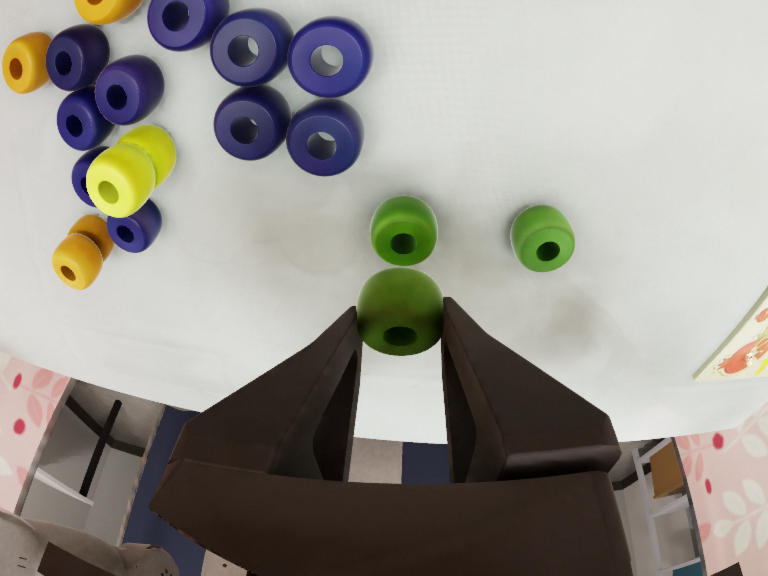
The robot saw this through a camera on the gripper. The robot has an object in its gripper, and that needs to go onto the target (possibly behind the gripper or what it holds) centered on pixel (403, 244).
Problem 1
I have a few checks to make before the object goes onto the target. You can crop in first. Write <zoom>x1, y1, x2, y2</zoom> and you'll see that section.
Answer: <zoom>300, 170, 540, 410</zoom>
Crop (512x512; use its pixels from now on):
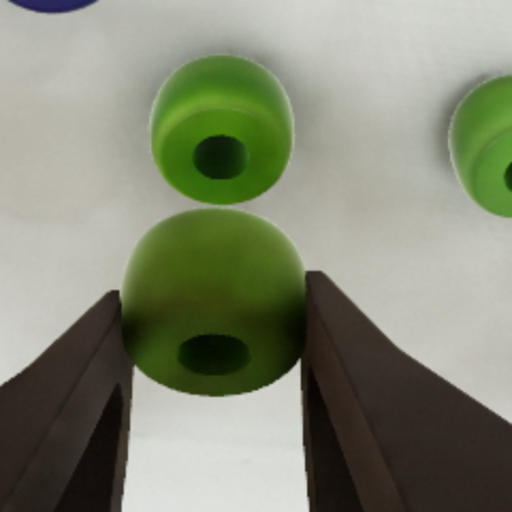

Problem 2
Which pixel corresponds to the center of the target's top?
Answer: [221, 158]

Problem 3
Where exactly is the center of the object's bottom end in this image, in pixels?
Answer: [215, 257]

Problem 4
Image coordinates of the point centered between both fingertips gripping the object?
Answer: [215, 313]

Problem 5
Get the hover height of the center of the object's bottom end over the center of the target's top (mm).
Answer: 31.4

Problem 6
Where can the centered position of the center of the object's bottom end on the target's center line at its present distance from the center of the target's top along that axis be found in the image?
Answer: [218, 277]

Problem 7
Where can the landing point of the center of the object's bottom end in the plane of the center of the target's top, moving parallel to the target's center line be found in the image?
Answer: [219, 139]

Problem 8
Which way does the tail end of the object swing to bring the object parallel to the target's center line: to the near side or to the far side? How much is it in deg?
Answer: 5° to the near side

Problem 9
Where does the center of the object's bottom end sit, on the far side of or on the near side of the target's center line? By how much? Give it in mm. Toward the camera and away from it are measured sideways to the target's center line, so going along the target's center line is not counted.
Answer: 4.4 mm to the near side

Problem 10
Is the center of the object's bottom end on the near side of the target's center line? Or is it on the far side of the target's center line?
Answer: Near side
